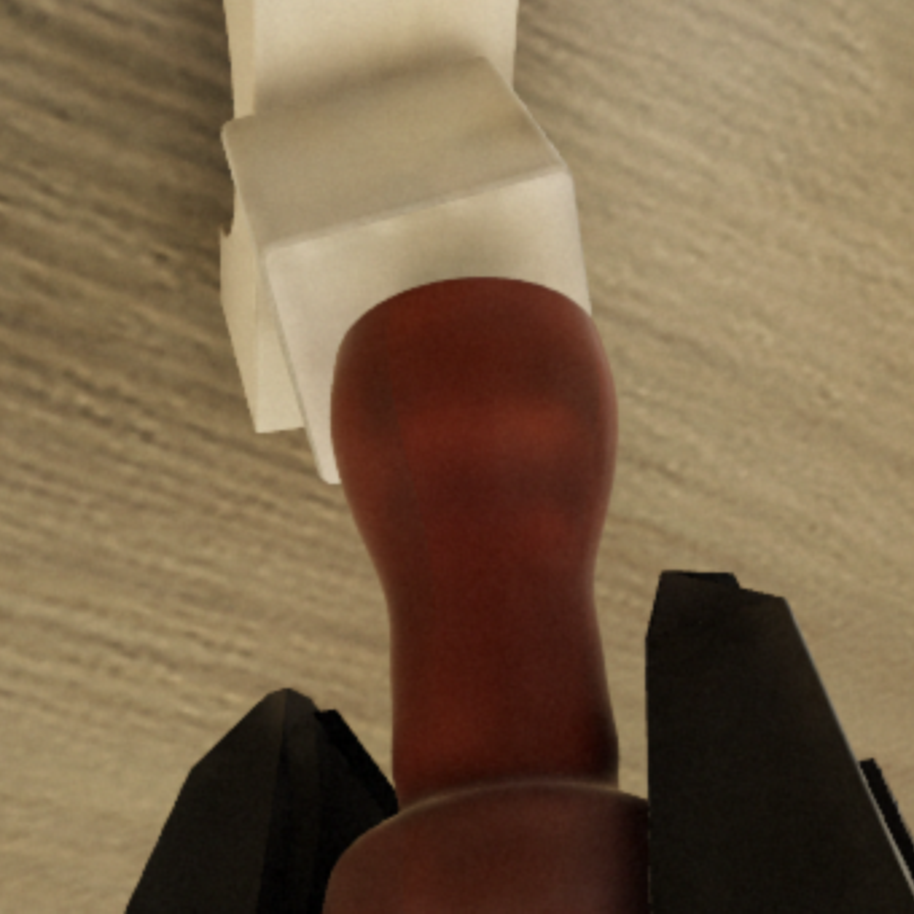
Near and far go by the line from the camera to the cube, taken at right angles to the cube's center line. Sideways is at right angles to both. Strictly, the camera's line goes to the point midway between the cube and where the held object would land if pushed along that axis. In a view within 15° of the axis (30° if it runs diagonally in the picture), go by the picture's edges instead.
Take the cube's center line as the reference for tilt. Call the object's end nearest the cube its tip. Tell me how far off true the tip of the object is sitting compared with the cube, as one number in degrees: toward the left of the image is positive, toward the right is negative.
-18°

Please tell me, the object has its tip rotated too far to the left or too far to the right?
Too far to the right.

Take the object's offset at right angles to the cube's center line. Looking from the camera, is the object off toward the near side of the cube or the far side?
Near side

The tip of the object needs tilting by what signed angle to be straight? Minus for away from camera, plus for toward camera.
-17°
